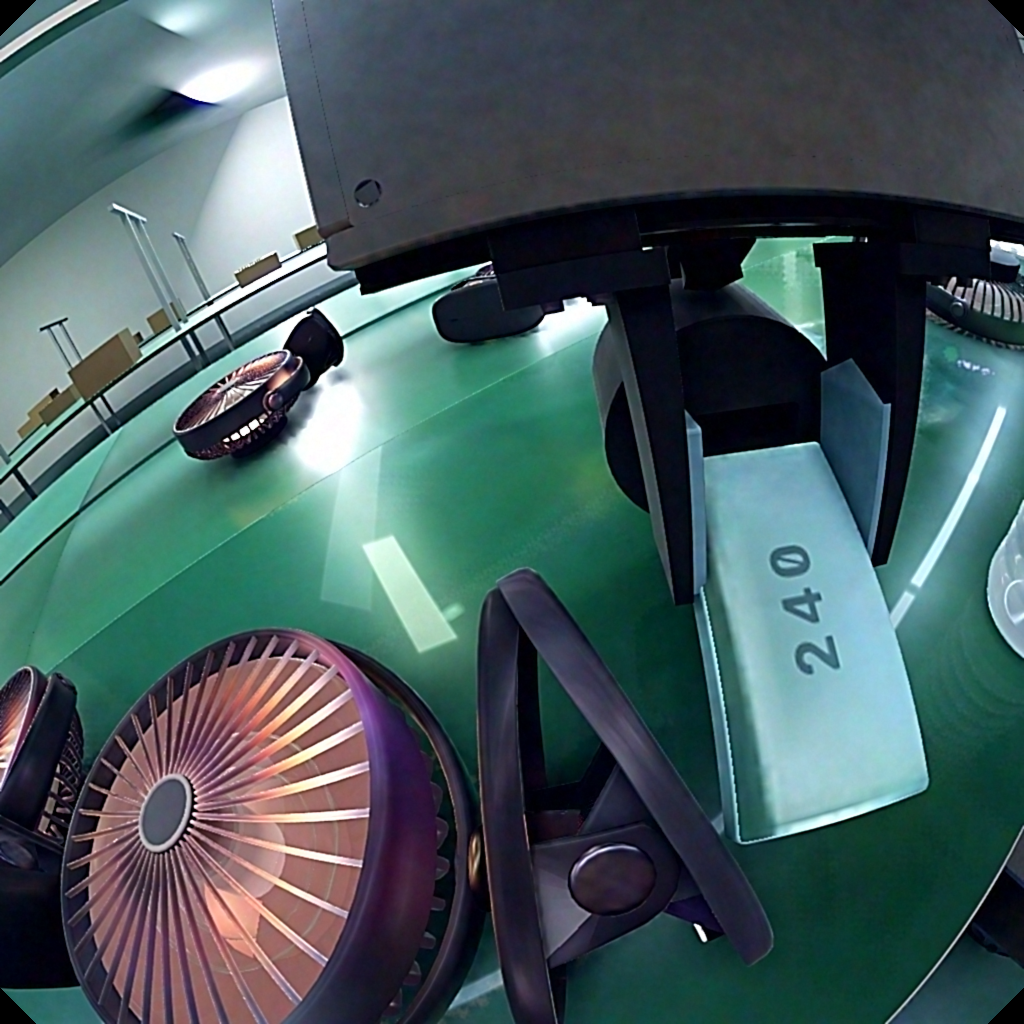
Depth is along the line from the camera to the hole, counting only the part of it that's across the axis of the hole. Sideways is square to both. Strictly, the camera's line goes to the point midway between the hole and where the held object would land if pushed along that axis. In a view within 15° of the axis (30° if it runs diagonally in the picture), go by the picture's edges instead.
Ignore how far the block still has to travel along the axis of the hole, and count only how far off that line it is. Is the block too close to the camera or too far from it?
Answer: Too far
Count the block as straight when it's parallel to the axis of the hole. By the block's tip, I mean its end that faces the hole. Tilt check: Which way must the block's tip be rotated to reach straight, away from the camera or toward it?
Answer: The tip must be rotated 12° away from the camera.
